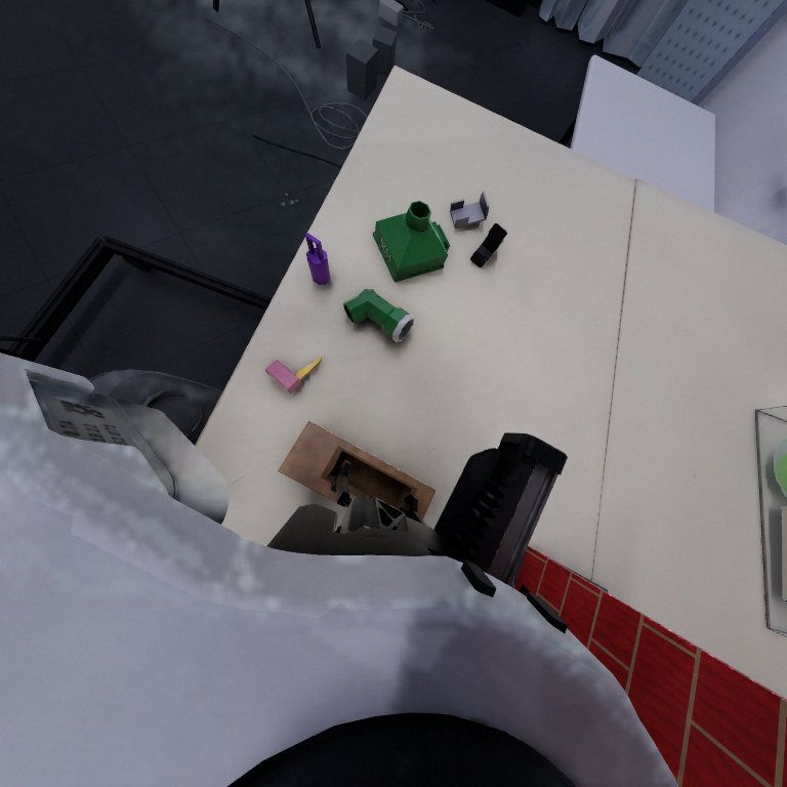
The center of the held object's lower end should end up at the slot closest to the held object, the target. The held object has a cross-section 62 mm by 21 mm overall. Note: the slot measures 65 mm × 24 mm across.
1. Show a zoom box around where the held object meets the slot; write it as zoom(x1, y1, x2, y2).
zoom(280, 430, 450, 600)
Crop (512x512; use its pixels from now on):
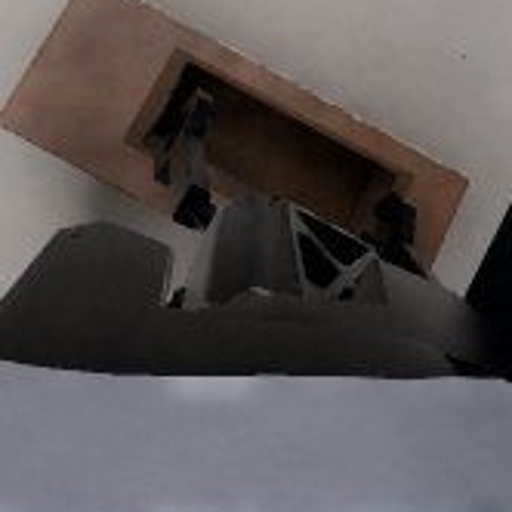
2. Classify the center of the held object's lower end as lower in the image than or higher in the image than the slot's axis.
Lower
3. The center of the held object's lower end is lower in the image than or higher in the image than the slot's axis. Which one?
Lower
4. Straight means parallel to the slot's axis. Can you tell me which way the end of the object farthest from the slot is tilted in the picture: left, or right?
Right
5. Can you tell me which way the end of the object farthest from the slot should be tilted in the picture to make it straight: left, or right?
Left
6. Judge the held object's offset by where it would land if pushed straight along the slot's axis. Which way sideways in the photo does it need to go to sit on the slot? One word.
left
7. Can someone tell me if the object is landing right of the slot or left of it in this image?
It's landing right of it.
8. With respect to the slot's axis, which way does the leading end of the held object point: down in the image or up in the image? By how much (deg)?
Up, 8 degrees
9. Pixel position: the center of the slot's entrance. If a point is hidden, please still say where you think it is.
(271, 159)
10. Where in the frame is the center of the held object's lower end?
(280, 174)
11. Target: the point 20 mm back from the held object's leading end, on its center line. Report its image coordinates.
(294, 203)
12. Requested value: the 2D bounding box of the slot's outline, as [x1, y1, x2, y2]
[140, 60, 398, 260]
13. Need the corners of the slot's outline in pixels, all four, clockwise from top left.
(187, 60), (398, 174), (357, 260), (140, 143)
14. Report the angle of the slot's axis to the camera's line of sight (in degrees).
9 degrees
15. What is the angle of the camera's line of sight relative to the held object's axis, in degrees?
20 degrees
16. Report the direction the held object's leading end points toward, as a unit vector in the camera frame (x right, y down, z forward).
[-0.24, 0.05, 0.97]
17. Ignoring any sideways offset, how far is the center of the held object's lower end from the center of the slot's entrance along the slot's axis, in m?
Can't tell exactly when looking along the axis: about 0.0000 to 0.0170 m. A look from the side would help.
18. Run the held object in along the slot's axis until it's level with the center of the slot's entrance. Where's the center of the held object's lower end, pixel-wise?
(279, 171)
